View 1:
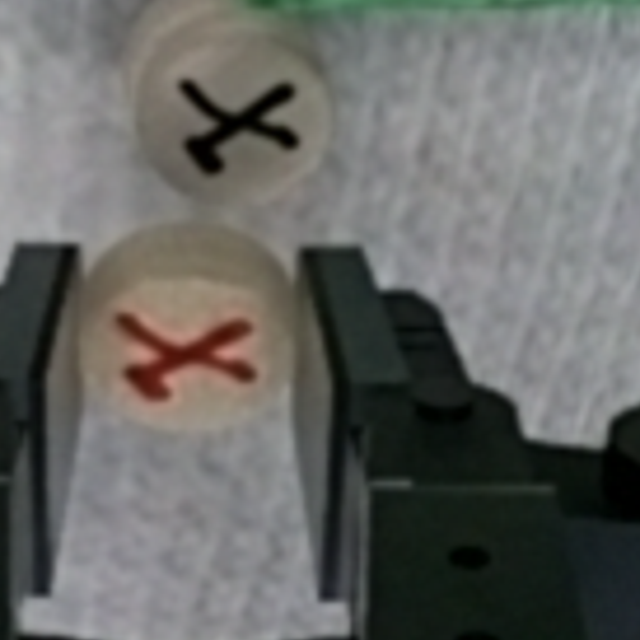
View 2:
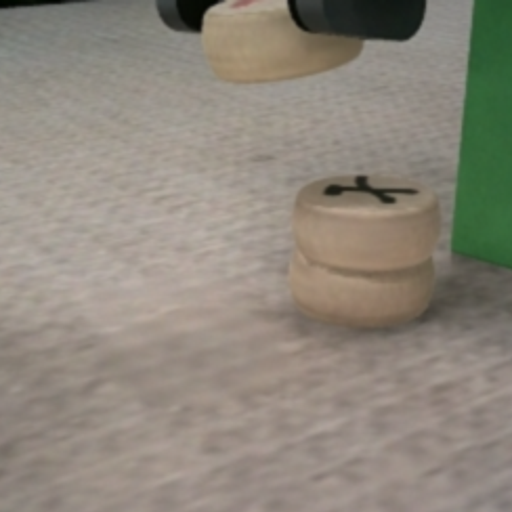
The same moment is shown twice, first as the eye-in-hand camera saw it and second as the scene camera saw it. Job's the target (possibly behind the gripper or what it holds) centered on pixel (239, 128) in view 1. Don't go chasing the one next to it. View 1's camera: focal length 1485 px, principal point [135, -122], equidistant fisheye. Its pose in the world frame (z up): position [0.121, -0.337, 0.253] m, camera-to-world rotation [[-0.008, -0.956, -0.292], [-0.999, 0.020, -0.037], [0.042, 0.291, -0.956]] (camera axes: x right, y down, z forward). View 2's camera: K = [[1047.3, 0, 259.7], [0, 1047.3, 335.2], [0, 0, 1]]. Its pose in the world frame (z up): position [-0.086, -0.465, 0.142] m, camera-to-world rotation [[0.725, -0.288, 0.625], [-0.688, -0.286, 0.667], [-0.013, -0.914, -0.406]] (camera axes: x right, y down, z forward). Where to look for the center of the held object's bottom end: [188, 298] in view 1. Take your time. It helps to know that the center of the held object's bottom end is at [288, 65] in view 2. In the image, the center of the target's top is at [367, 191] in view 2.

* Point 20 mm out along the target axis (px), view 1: [258, 210]
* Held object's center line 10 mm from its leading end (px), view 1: [187, 359]
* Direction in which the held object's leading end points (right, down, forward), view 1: [0.04, -0.42, 0.91]
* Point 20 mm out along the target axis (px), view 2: [370, 66]
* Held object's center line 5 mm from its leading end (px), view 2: [283, 32]
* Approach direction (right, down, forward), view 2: [0.01, 0.91, 0.41]
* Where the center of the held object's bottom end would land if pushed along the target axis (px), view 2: [288, 195]
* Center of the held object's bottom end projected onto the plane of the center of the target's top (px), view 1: [176, 206]
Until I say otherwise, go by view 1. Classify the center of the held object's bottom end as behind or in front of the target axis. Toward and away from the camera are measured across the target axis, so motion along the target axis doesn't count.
Behind
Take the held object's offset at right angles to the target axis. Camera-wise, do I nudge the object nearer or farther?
nearer
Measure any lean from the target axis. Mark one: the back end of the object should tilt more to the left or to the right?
right
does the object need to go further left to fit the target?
no
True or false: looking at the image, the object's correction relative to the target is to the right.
True
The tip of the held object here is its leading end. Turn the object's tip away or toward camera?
away
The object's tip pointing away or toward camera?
toward
